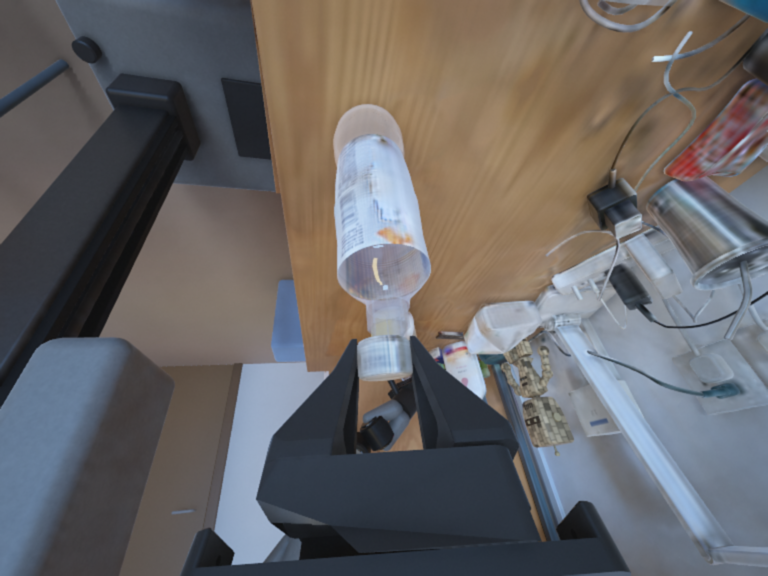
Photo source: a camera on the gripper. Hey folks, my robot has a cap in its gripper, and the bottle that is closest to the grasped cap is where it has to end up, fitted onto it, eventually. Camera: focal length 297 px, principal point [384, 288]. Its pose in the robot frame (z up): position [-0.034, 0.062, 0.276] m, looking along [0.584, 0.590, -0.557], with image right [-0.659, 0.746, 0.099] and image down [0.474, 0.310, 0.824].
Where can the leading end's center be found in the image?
[382, 341]

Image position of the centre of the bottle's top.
[389, 329]

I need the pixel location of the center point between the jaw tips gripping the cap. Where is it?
[383, 345]

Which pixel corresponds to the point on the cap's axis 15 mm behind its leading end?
[385, 369]

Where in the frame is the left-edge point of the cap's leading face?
[358, 343]

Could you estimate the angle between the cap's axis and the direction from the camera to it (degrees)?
76°

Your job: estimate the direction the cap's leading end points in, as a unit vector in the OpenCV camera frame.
[-0.09, -0.91, 0.41]

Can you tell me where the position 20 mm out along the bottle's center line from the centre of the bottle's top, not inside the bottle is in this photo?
[393, 363]

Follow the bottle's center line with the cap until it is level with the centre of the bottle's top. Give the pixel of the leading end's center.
[381, 330]

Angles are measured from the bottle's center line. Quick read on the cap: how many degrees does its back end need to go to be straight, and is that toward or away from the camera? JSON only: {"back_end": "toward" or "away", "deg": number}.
{"back_end": "toward", "deg": 10}

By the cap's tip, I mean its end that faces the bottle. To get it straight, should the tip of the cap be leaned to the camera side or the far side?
Lean it 10° to the far side.

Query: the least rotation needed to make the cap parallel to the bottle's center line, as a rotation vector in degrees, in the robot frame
[6, -8, 0]

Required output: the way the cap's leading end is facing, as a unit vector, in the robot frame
[-0.13, -0.10, -0.99]

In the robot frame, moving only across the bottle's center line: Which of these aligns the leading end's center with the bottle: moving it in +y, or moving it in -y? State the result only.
+y

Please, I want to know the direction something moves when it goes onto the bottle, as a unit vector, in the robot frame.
[0.00, 0.00, -1.00]

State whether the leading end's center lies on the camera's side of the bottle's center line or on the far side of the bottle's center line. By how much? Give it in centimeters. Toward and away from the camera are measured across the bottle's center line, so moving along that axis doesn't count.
Far side, 0.05 cm

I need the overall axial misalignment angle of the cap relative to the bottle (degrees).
10°
